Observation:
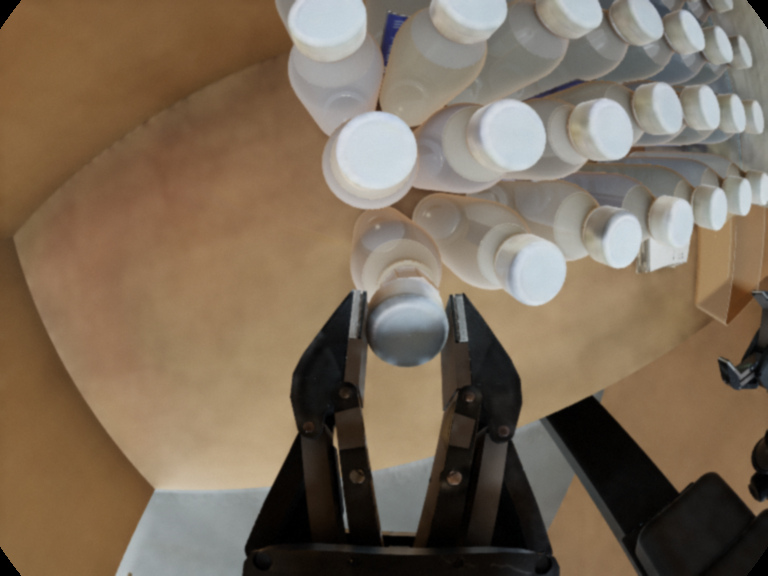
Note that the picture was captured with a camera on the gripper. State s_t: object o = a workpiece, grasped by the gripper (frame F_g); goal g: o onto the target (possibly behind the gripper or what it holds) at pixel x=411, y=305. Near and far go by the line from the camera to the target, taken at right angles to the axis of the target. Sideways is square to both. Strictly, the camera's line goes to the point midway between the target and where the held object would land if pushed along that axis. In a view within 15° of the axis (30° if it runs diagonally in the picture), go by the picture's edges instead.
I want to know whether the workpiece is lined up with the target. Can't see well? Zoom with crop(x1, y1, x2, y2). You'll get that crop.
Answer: crop(330, 240, 480, 390)
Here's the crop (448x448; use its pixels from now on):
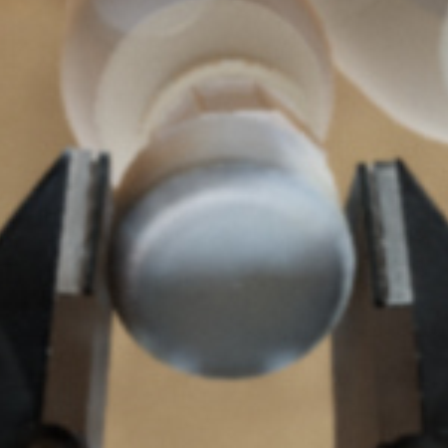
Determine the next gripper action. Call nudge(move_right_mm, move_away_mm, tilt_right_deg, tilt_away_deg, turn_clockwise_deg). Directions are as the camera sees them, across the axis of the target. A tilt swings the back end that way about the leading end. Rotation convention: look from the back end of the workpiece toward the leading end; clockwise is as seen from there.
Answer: nudge(3.5, -0.9, 6, -1, 0)
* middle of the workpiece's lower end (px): (226, 220)
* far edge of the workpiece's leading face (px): (261, 312)
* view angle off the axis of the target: 24 deg
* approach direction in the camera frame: [-0.08, -0.32, 0.94]
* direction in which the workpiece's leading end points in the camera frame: [0.02, -0.37, 0.93]
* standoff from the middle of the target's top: 5 mm
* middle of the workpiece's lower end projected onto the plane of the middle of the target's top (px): (221, 208)
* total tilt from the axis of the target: 6 deg
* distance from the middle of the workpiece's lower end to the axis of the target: 4 mm
